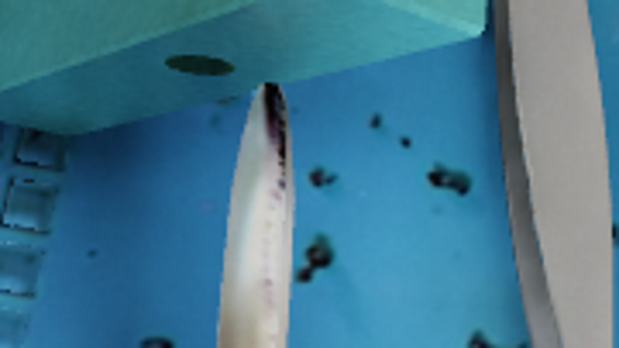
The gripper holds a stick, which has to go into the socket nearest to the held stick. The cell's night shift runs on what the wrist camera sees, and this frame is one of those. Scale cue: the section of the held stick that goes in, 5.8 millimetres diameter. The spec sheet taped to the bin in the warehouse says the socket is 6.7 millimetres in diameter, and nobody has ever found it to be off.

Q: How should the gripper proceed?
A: Shift the stick 6.7 mm left and 3.5 mm farther from the camera. Then slide it straight in.
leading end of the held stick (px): (270, 85)
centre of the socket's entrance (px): (200, 65)
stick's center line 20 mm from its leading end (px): (254, 305)
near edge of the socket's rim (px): (199, 55)
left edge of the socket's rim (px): (164, 62)
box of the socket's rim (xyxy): [164, 55, 235, 75]
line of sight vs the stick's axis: 75 degrees
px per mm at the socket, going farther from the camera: 2.8
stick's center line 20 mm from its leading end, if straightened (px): (252, 305)
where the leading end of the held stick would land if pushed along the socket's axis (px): (272, 61)
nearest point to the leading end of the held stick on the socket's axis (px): (198, 88)
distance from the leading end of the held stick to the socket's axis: 7.5 mm
